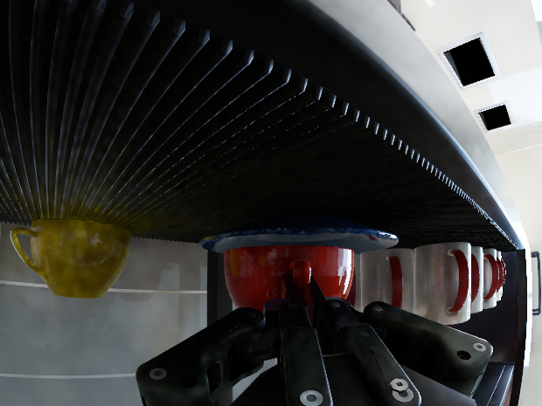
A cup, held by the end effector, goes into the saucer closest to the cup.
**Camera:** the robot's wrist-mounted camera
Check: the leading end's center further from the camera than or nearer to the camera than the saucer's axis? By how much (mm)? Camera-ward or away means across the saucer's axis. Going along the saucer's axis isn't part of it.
Hard to tell from this view: probably between 6.0 mm nearer and 22.0 mm further. A closer look or another angle would help.
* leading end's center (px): x=289, y=252
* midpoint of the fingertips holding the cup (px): x=296, y=289
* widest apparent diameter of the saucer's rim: 185 px
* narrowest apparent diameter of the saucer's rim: 22 px
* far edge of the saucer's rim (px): x=295, y=254

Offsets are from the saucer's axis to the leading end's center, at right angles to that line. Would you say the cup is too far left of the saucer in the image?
Yes
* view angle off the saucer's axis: 83.7 deg
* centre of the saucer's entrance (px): x=296, y=246
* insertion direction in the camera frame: [0.00, -0.99, 0.17]
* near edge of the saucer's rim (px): x=297, y=232
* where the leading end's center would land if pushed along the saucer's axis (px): x=289, y=247
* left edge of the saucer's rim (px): x=207, y=248
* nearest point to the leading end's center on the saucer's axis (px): x=296, y=251

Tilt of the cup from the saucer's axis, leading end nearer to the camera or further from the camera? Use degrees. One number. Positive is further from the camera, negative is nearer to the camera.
0.0

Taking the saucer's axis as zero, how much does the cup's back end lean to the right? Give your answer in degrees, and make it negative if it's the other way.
-1.1
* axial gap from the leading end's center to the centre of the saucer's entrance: 3.4 mm
